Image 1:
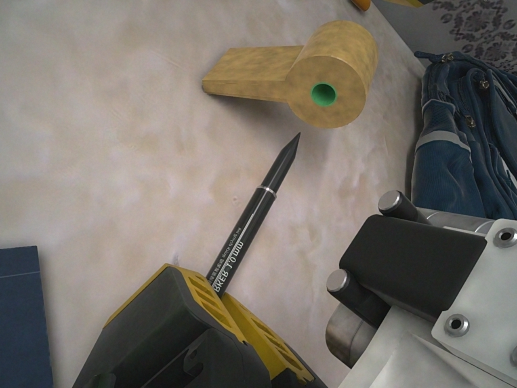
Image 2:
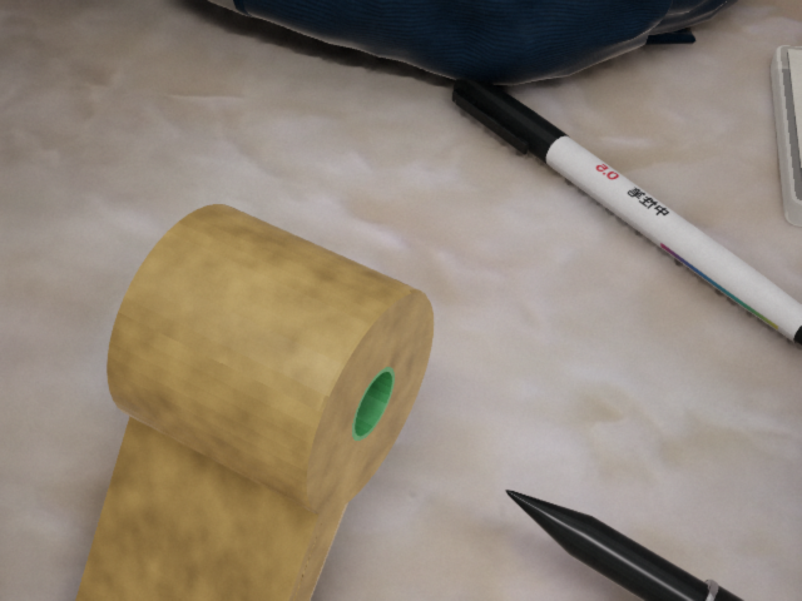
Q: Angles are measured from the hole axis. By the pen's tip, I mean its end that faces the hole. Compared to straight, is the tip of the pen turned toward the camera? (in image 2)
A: Yes
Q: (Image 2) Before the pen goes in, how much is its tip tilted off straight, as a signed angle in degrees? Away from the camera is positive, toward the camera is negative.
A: -15°
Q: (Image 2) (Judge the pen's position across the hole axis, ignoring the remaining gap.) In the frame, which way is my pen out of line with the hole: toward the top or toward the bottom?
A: bottom
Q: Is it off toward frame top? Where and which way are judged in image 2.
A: No
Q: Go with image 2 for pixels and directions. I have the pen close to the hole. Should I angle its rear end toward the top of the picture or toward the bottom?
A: Top
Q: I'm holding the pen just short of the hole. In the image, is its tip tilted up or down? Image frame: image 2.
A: Up
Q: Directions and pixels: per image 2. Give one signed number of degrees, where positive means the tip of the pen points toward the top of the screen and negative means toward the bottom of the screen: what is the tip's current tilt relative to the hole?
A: 5
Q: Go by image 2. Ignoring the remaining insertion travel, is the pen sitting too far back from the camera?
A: Yes.
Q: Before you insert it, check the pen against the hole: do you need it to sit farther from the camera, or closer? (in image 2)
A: Closer
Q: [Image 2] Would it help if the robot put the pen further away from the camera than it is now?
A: No
